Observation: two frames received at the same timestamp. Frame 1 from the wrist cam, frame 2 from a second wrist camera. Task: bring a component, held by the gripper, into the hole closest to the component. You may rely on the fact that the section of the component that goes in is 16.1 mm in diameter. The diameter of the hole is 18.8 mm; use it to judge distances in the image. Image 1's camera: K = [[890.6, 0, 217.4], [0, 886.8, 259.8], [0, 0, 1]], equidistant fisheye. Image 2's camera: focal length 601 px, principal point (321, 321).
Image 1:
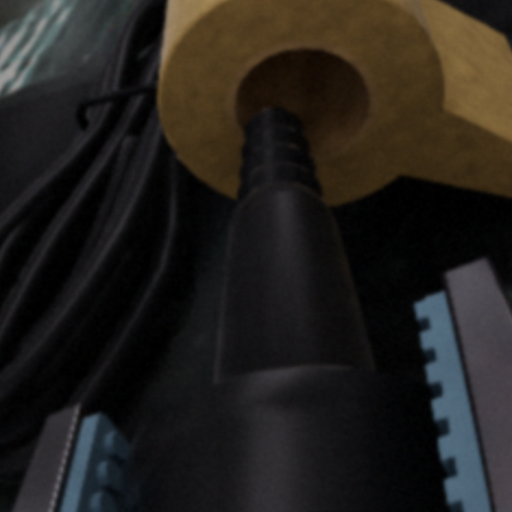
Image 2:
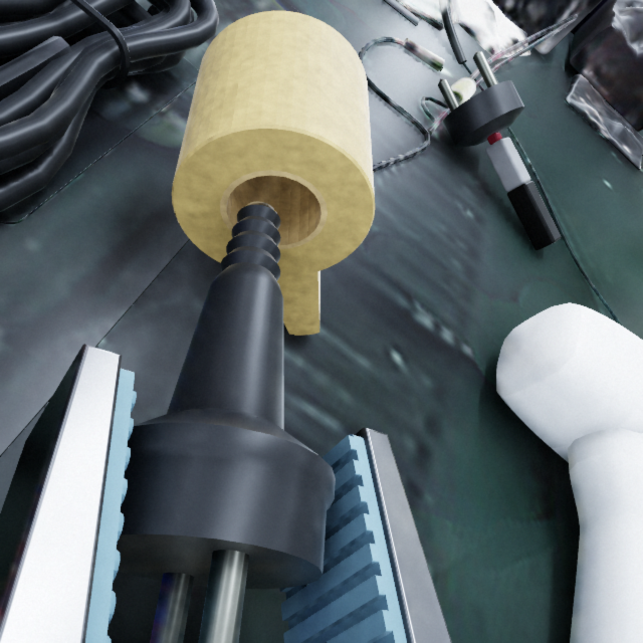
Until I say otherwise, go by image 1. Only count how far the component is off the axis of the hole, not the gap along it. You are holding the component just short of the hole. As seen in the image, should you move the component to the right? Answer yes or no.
Yes
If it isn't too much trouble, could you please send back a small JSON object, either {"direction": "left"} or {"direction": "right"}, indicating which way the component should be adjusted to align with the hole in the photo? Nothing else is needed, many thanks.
{"direction": "right"}
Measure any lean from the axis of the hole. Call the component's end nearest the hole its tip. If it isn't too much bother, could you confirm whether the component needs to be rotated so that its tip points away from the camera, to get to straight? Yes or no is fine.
Yes
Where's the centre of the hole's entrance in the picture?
(302, 105)
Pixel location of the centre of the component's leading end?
(273, 118)
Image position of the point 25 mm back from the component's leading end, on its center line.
(284, 256)
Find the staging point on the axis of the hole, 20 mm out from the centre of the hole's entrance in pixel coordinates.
(312, 200)
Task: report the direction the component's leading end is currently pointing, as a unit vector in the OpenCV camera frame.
[-0.01, -0.76, 0.65]
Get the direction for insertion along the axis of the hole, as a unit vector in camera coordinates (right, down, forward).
[0.01, -0.71, 0.70]
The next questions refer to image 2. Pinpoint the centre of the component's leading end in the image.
(260, 208)
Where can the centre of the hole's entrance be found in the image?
(273, 212)
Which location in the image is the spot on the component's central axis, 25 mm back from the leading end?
(243, 316)
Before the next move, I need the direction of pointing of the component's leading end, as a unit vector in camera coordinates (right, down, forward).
[0.06, -0.83, 0.55]
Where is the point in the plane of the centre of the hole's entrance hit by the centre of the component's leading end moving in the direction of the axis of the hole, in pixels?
(261, 199)
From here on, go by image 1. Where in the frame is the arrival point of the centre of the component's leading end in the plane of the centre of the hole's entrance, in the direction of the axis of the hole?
(272, 107)
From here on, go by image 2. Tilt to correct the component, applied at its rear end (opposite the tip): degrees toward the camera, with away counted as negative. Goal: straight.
3.3°
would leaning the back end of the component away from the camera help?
no
